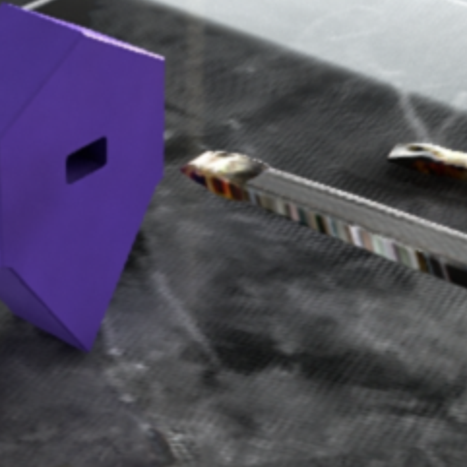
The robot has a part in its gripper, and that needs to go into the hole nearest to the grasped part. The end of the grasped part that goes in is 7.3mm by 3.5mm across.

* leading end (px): (193, 161)
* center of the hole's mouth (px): (86, 160)
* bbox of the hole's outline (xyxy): [65, 134, 107, 186]
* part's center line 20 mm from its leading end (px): (310, 204)
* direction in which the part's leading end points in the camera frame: [-0.76, -0.27, 0.59]
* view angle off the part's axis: 57°
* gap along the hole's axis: 16 mm
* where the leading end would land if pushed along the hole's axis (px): (111, 127)
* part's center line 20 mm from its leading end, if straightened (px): (307, 208)
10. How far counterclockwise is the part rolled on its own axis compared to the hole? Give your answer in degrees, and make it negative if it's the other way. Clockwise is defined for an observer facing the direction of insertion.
1
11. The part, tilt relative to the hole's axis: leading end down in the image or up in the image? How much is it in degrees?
2° down
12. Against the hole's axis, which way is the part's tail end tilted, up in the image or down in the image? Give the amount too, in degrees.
2° up
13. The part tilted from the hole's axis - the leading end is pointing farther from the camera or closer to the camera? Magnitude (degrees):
1° closer
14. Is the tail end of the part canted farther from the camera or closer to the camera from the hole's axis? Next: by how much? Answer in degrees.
1° farther
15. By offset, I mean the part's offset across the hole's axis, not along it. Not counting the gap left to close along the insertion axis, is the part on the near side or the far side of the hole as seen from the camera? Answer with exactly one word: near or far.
far
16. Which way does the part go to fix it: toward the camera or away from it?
Toward the camera, 2 mm.
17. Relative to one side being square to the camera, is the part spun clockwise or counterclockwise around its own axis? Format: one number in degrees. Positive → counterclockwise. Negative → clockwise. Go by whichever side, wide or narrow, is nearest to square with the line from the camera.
36
